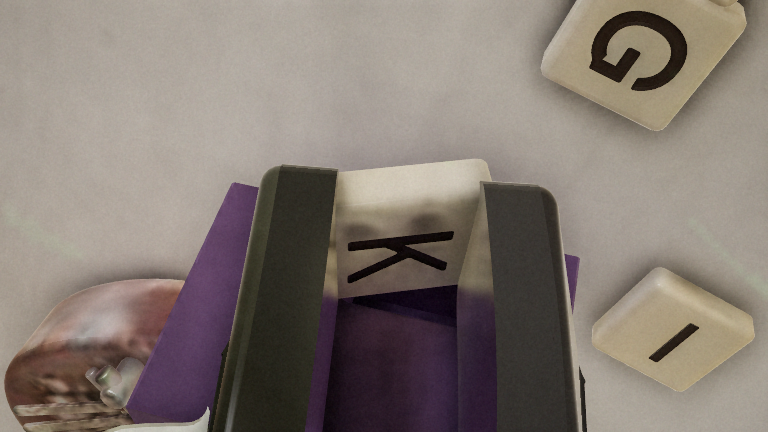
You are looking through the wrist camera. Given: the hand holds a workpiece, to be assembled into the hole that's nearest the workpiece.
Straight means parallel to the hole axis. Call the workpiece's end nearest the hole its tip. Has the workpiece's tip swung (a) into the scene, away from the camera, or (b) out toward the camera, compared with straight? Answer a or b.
a

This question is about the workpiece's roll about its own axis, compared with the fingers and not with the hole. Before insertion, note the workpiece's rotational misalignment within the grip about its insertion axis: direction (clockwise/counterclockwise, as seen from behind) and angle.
Counterclockwise, 12°

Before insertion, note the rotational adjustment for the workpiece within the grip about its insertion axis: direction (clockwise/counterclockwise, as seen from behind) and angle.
Clockwise, 12°

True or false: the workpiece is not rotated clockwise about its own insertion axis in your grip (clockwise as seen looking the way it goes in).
True

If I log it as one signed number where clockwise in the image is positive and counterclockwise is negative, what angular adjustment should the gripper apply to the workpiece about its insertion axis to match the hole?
23°

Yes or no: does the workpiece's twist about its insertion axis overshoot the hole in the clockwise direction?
No

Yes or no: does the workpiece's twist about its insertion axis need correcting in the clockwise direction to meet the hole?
Yes

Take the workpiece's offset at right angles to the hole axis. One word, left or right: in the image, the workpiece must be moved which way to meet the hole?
right

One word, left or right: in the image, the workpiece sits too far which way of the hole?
left
